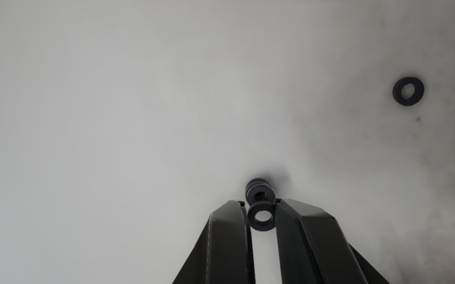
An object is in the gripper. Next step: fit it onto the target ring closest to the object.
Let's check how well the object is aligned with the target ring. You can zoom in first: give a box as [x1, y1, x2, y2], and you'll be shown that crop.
[200, 150, 300, 250]
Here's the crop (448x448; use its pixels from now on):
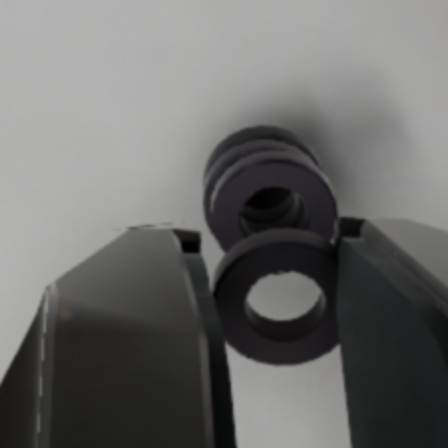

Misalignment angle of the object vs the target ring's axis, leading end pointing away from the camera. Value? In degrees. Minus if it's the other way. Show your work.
Leading end at [282, 288]
10 mm back along its center line: [296, 381]
If it were straight, that would be at [296, 367]
The difference has a component of 13.7 px further from the camera
At about 14.84 px/mm, that's 13.7 / 14.84 = 0.9 mm
Its tail end leans asin(0.9 / 10) = 5° that way, so its leading end points nearer to the camera
Answer: -5

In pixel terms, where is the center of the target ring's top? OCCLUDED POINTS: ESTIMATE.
[274, 219]

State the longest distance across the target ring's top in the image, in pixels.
127

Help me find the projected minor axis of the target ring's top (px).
115

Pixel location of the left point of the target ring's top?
[211, 229]

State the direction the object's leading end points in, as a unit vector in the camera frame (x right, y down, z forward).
[0.01, -0.37, 0.93]

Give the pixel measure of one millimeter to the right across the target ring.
13.4

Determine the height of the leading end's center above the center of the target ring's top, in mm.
15.5

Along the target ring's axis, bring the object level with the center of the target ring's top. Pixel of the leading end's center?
[265, 189]

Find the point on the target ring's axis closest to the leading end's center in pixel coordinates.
[292, 321]
